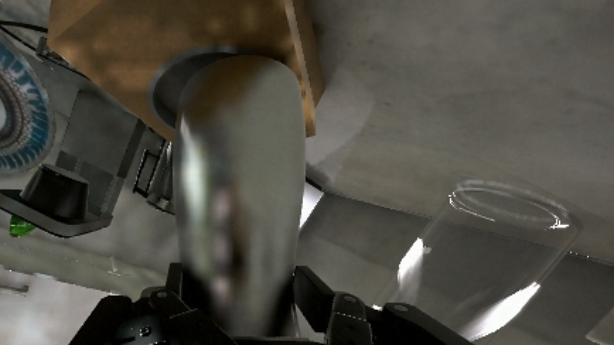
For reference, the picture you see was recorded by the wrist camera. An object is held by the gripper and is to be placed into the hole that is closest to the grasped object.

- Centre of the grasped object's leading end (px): (237, 100)
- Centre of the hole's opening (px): (212, 103)
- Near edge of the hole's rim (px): (209, 52)
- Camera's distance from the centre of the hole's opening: 22.2 cm
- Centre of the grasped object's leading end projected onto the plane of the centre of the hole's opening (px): (237, 94)

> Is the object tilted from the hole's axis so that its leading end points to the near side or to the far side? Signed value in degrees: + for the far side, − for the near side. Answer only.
-1

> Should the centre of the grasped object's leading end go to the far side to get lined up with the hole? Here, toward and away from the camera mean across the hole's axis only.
Yes

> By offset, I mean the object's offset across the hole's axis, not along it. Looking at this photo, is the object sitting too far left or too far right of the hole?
It's sitting too far right.

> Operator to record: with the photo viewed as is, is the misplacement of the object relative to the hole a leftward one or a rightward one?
Rightward
